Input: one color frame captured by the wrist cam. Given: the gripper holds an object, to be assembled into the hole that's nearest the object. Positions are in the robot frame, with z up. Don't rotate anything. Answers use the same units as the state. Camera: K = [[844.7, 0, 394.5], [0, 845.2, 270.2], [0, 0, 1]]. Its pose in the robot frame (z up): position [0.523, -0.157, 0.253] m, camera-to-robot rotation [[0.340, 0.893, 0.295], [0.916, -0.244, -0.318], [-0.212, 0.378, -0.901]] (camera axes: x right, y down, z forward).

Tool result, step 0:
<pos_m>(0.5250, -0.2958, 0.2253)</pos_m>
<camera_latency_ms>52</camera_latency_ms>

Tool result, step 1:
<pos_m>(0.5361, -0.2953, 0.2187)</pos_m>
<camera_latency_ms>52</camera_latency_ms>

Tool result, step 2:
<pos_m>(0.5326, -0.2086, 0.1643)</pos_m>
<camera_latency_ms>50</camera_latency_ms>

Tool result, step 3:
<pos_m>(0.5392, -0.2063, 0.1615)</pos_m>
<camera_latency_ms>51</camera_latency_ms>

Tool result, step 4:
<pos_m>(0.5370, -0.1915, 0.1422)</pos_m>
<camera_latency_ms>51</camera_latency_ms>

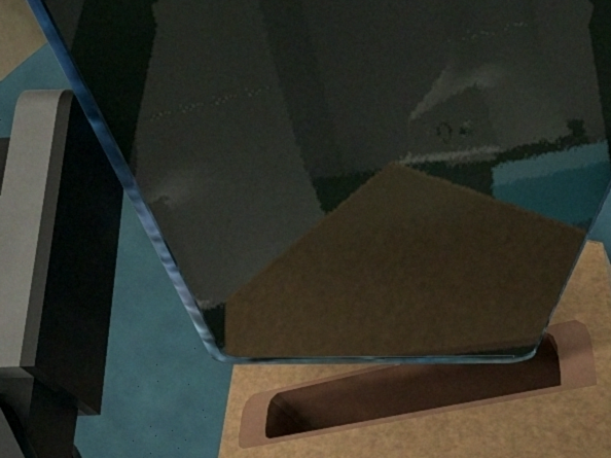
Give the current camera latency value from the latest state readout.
51 ms
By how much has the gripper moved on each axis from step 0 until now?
(0.0120, 0.1043, -0.0831)
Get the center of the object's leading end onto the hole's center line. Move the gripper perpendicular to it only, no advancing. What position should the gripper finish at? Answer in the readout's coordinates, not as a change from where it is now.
(0.5371, -0.1915, 0.1423)
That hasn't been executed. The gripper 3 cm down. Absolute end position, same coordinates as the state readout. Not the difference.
(0.5370, -0.1915, 0.1122)
